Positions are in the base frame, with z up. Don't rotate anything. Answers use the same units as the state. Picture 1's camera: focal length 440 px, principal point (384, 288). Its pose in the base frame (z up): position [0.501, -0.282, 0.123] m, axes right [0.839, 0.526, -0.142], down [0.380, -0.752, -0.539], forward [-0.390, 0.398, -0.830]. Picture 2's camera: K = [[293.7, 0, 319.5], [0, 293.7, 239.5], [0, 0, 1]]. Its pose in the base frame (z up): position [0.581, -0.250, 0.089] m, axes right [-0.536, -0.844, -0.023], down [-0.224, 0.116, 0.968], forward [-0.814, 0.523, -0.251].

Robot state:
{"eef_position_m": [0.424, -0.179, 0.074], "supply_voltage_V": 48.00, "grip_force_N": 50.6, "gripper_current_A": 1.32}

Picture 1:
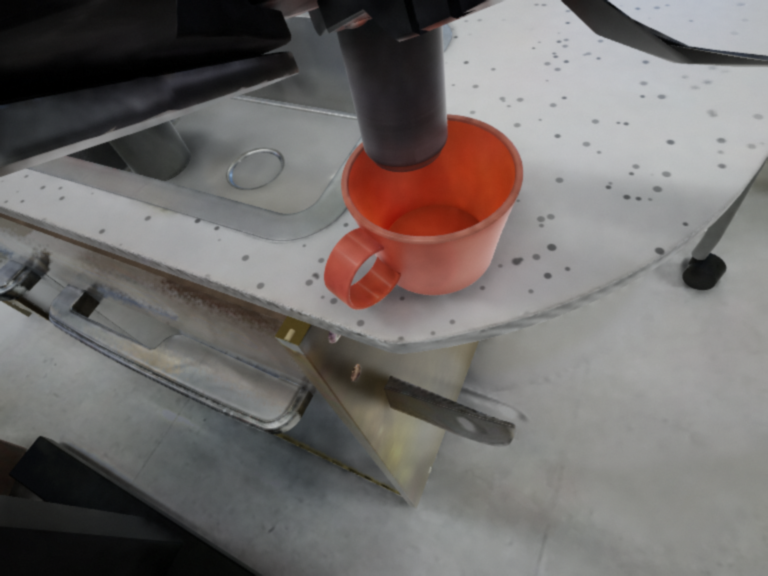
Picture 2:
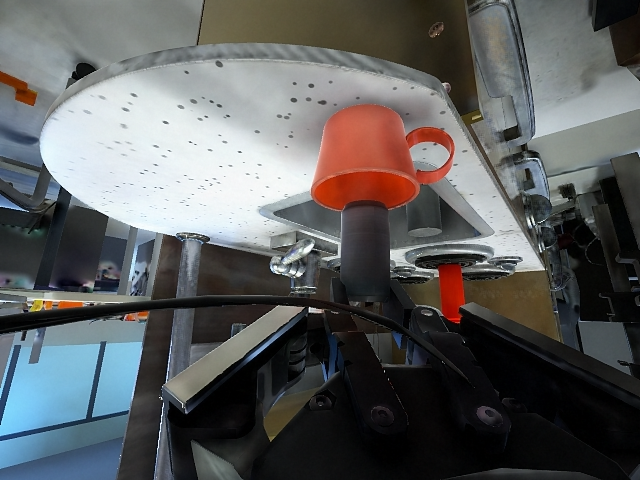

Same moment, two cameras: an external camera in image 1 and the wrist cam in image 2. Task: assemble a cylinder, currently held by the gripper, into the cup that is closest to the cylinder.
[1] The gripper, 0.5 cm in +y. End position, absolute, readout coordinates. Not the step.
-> [0.424, -0.174, 0.074]
